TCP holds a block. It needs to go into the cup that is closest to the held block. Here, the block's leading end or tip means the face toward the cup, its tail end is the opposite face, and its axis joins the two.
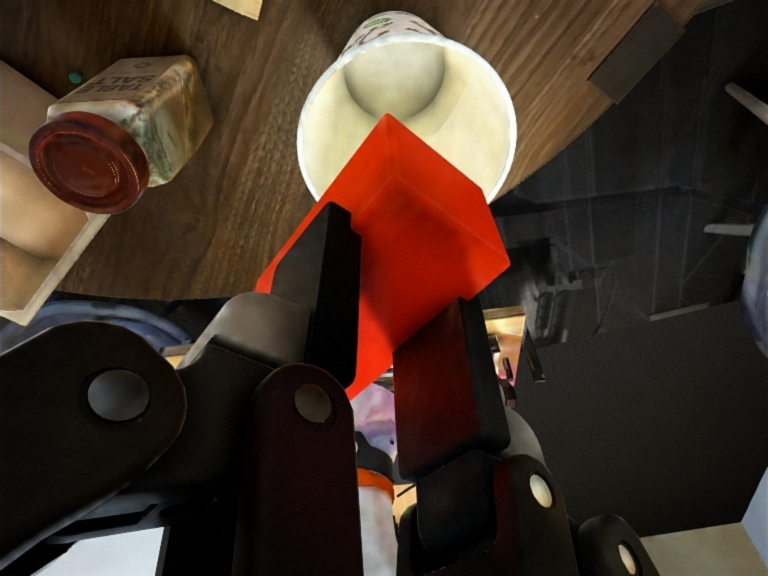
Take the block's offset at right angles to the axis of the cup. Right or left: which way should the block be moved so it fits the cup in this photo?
right
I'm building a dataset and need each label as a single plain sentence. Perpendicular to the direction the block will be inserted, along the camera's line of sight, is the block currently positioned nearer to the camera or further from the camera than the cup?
It is positioned nearer to the camera.
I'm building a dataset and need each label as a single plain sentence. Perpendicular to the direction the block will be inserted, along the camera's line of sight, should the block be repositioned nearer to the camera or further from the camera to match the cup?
It should be repositioned further from the camera.
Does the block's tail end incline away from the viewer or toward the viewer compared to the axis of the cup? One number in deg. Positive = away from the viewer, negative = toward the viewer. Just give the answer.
0
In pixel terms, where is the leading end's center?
(362, 237)
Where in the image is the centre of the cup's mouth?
(407, 154)
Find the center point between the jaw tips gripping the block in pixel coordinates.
(378, 276)
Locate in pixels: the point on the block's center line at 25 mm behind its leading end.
(363, 306)
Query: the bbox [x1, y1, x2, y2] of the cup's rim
[303, 43, 510, 238]
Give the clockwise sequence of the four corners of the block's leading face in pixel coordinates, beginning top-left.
(385, 110), (485, 185), (346, 325), (255, 282)
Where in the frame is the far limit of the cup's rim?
(411, 238)
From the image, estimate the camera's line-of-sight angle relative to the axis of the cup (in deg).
26 degrees
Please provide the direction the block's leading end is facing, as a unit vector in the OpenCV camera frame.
[-0.04, -0.67, 0.75]
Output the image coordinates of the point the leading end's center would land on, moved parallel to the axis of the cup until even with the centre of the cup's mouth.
(363, 113)
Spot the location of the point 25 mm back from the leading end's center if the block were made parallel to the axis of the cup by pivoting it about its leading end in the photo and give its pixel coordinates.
(362, 306)
